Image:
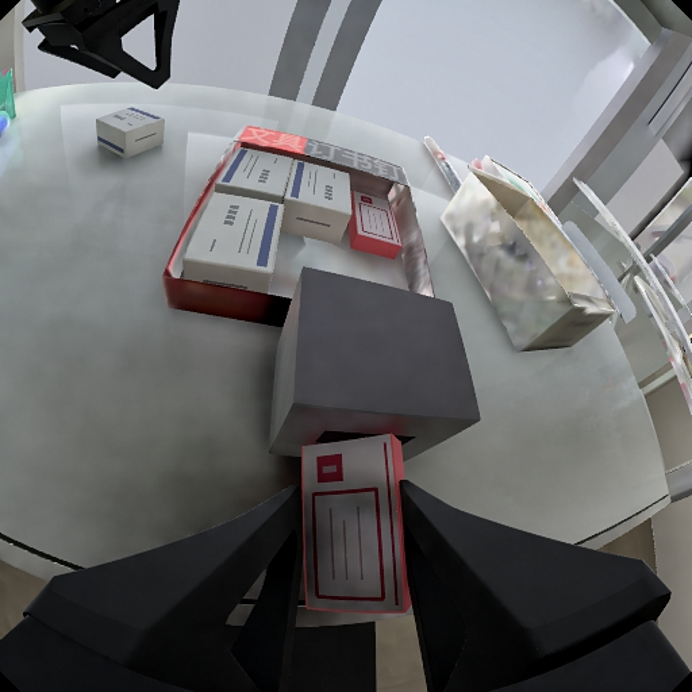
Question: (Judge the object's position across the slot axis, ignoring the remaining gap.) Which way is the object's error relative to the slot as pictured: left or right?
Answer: Left
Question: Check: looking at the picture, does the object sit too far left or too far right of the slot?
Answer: Too far left
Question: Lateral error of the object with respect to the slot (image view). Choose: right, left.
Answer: Left
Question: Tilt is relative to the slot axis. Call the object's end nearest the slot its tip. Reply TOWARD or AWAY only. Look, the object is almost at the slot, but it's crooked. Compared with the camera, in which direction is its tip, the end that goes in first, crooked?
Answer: TOWARD
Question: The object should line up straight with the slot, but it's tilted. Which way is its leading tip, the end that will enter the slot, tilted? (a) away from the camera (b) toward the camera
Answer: b
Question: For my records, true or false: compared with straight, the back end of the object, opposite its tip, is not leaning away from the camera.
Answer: False
